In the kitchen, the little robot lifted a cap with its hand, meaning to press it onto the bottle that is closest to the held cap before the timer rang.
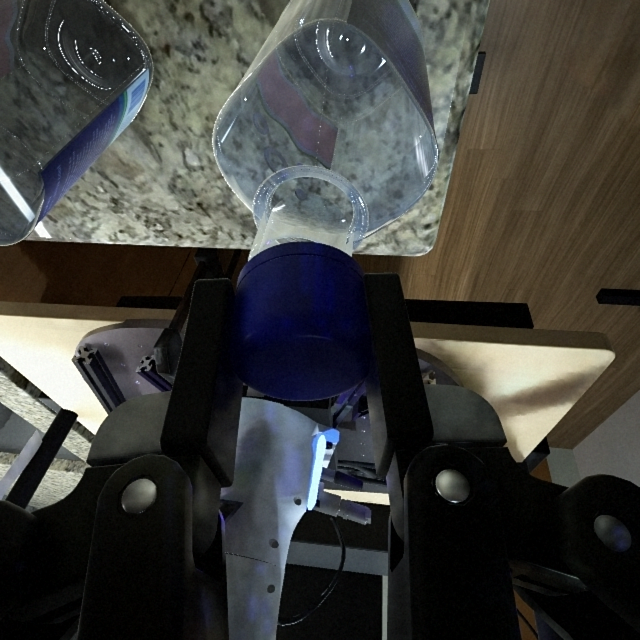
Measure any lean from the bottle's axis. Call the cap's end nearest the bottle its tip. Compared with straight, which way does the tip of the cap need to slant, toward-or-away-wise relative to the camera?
Toward the camera
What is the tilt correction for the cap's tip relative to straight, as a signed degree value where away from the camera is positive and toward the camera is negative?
-2.0°
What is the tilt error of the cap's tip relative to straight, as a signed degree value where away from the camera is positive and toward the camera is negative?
+2.0°
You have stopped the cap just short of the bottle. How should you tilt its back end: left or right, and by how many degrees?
Left, 8.6°
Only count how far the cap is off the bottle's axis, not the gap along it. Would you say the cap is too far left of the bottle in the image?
No
